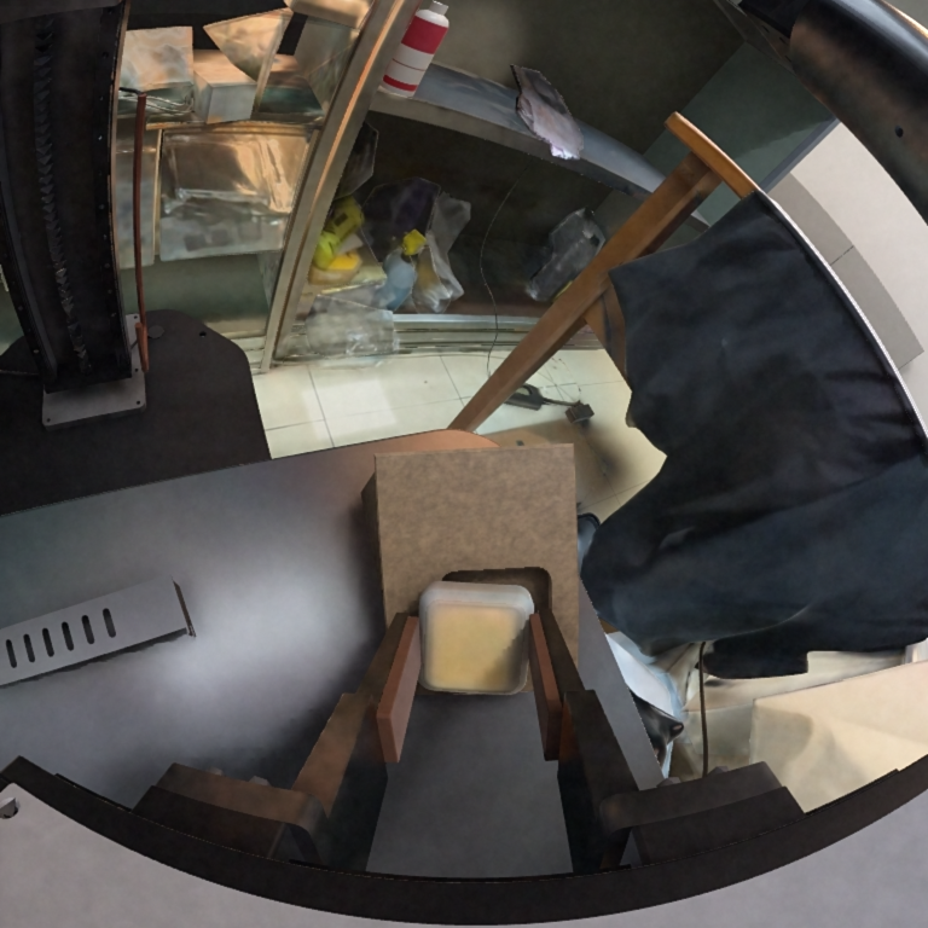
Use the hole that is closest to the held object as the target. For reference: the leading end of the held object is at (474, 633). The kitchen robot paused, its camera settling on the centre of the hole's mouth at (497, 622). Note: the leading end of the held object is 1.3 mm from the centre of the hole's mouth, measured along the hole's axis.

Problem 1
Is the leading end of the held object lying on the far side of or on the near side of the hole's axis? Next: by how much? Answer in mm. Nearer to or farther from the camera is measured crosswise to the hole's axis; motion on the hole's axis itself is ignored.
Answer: 3.2 mm to the far side
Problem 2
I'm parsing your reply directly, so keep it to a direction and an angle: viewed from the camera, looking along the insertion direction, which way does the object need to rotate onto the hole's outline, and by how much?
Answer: counterclockwise 6.3°
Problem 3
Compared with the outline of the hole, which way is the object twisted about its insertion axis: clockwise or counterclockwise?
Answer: It's twisted clockwise.
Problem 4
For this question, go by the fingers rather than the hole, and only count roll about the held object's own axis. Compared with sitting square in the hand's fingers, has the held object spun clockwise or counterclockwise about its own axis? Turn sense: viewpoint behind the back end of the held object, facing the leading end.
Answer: Clockwise
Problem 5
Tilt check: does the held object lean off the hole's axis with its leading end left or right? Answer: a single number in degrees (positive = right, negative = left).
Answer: 0.0
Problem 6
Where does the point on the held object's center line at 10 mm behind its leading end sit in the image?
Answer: (473, 644)
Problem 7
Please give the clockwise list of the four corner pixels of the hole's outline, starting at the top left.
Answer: (438, 571), (551, 565), (552, 668), (445, 673)
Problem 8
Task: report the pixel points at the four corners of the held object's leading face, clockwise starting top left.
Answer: (424, 578), (532, 585), (522, 682), (419, 675)
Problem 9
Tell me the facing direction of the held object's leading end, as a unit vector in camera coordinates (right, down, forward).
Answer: [0.04, 0.02, 1.00]
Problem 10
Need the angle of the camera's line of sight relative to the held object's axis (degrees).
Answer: 20.3
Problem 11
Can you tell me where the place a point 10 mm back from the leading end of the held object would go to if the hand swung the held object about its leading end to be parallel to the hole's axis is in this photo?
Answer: (473, 644)
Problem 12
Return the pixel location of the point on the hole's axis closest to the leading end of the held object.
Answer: (497, 623)
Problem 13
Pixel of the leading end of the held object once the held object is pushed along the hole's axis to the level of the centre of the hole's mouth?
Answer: (474, 631)
